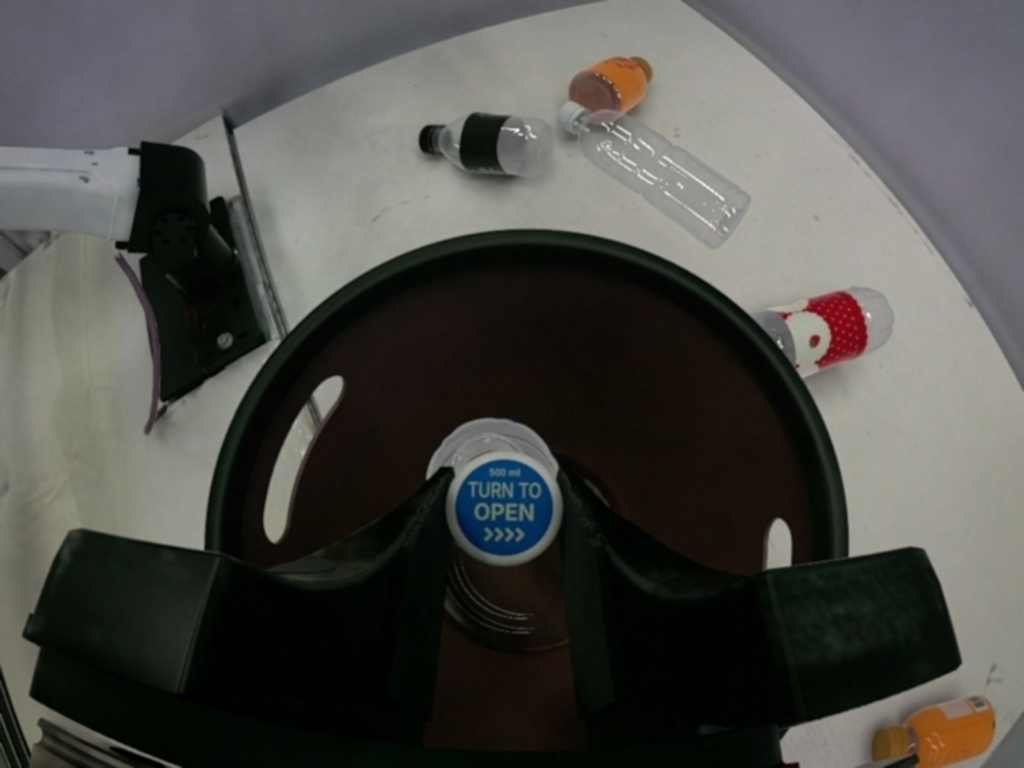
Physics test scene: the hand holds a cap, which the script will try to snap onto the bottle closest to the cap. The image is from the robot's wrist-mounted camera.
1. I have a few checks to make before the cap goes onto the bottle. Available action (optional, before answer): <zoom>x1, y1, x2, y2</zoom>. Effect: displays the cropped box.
<zoom>340, 360, 670, 690</zoom>
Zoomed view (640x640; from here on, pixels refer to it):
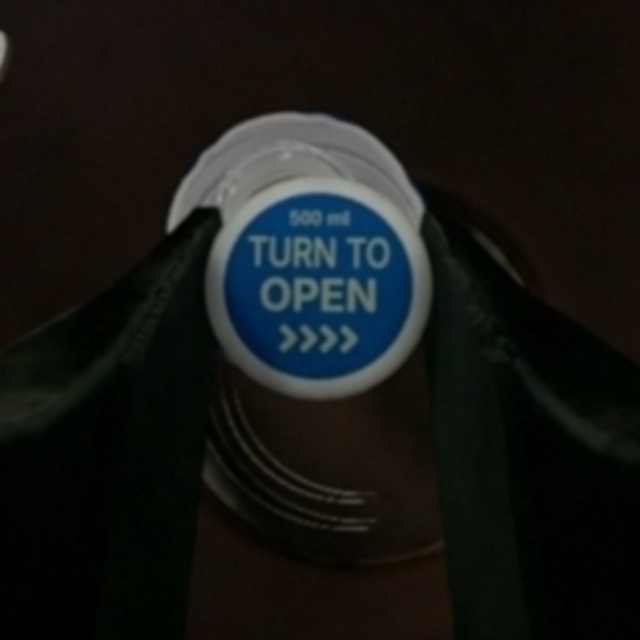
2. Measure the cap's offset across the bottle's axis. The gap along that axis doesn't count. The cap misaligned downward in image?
Yes
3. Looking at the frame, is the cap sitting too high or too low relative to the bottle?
Too low
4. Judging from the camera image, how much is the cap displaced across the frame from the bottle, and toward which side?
7 mm toward the right
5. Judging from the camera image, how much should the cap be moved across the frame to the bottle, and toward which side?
7 mm toward the left
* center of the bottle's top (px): (284, 207)
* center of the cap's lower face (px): (320, 293)
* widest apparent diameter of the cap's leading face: 214 px
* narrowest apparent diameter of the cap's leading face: 210 px
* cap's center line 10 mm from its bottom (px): (319, 288)
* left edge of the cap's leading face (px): (213, 292)
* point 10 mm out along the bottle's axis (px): (281, 196)
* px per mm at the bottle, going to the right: 5.6
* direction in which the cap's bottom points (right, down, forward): [0.01, 0.31, 0.95]
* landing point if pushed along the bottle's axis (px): (325, 308)
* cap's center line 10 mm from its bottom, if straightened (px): (318, 287)
